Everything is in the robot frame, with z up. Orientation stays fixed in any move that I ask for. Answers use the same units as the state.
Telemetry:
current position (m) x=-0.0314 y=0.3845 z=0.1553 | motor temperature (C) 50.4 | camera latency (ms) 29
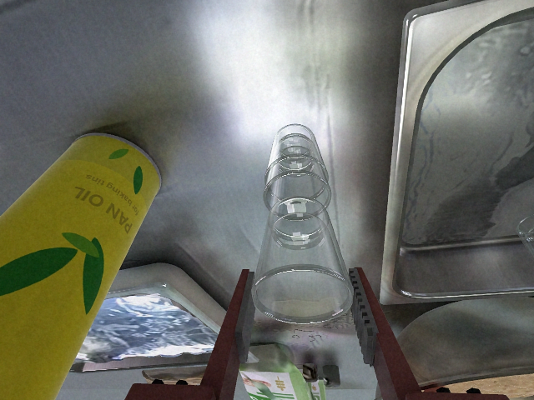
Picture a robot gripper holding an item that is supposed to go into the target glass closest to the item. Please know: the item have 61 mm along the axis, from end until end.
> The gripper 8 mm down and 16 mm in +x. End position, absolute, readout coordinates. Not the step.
x=-0.0154 y=0.3845 z=0.1473
